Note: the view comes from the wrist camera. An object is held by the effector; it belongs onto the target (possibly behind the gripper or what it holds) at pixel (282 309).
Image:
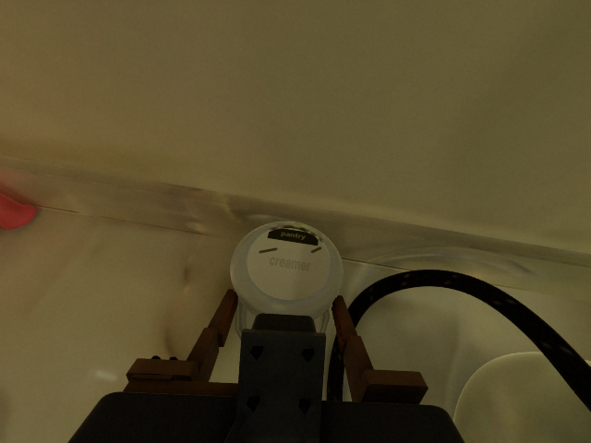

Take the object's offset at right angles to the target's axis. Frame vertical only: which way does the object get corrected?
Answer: Toward the bottom
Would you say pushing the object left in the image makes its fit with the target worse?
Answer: No
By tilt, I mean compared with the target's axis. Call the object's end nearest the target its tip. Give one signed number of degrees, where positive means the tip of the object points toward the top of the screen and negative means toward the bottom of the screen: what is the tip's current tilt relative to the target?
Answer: -11
